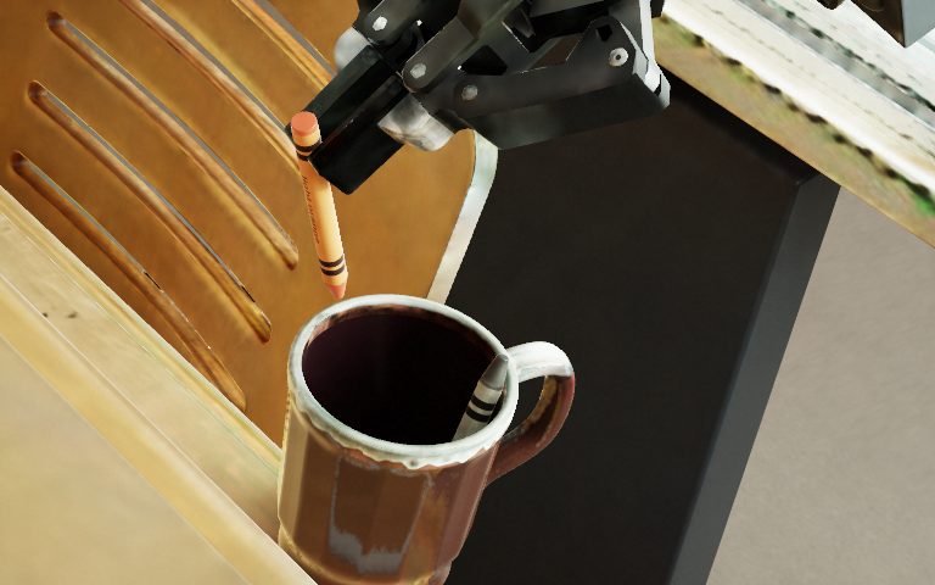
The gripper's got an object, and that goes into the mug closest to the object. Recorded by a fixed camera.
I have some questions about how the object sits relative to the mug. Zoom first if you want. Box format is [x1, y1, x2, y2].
[110, 0, 660, 550]
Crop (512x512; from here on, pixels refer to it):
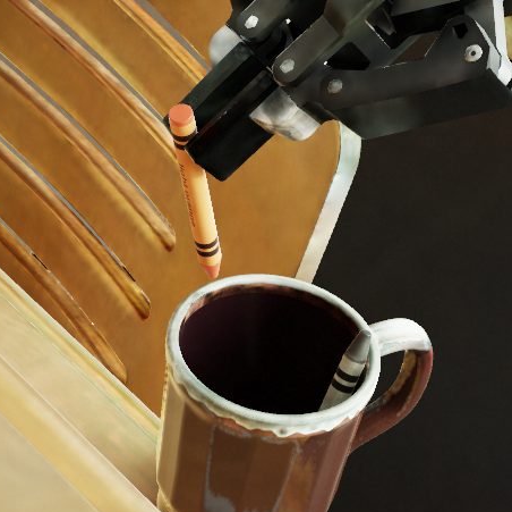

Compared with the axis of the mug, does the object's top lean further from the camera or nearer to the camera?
Nearer

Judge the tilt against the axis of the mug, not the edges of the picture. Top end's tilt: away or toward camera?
toward

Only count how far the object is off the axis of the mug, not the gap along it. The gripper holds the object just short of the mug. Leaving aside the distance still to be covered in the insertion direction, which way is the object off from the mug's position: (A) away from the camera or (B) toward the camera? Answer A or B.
A

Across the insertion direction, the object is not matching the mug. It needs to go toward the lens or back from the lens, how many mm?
Toward the lens, 21.4 mm.

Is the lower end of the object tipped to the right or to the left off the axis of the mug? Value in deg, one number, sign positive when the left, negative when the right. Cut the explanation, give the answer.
-12.7

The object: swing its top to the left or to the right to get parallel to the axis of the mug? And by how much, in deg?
Right, 12.7 deg

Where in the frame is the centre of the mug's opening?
(274, 344)

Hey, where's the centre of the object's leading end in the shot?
(213, 275)

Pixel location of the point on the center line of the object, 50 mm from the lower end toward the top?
(195, 187)

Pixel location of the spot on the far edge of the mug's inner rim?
(286, 280)

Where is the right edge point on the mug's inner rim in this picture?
(371, 363)

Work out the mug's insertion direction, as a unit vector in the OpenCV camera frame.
[-0.17, 0.74, 0.65]

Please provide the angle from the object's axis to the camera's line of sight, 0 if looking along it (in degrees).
36.4 deg

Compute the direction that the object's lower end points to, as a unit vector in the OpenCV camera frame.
[0.08, 0.58, 0.81]

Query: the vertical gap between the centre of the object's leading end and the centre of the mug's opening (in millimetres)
6.5 mm

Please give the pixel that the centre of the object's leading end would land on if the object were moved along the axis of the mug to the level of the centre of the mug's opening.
(210, 289)

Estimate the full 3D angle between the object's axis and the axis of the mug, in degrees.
19.3 deg
